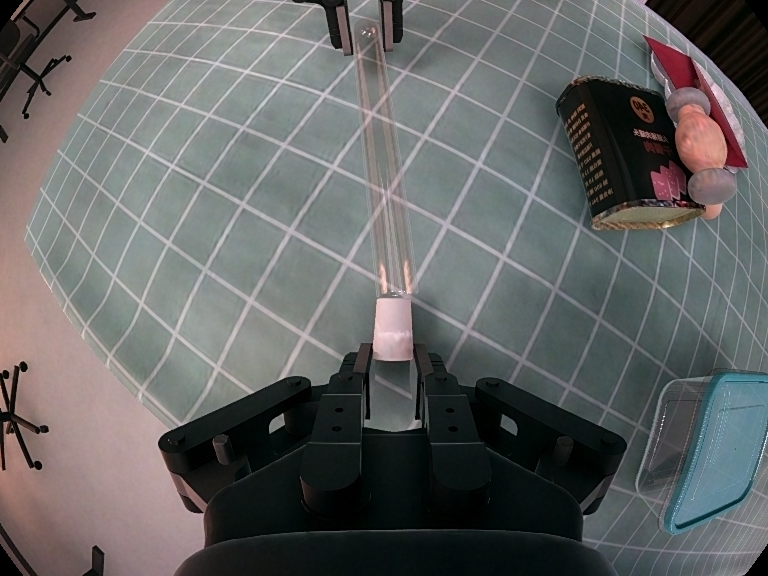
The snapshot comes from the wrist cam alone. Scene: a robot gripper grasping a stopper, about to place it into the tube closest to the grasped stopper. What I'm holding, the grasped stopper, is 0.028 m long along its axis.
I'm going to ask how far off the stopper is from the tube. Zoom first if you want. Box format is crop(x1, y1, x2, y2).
crop(340, 280, 440, 380)
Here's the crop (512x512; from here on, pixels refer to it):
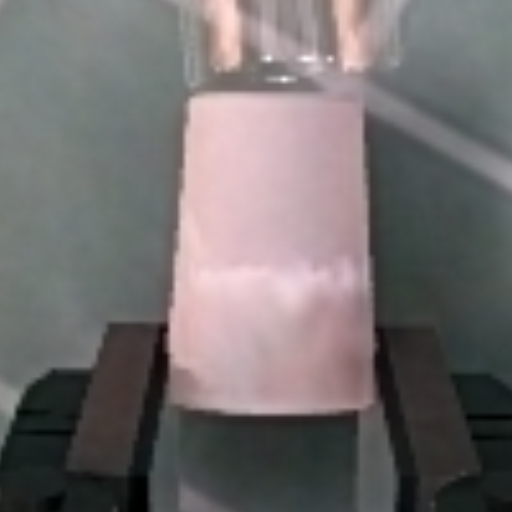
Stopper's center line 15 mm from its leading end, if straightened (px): (293, 259)
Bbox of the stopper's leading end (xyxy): [188, 91, 362, 101]
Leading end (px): (275, 96)
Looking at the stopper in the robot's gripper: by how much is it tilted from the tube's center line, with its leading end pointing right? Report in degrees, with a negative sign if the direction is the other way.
7
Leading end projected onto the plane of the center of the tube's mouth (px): (273, 77)
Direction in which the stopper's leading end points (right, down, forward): [0.02, -1.00, 0.09]
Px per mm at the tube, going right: 10.9
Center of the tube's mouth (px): (294, 74)
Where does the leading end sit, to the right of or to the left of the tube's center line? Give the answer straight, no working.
Left
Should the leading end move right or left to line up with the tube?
Right
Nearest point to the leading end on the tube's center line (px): (296, 94)
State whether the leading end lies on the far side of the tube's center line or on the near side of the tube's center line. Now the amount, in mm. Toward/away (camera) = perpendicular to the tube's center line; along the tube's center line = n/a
Hard to tell from this view: somewhere between 5.0 mm to the near side and 17.0 mm to the far side. I'd look again from closer, or from another side.
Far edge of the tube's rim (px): (294, 82)
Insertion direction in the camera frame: [-0.10, -0.99, 0.11]
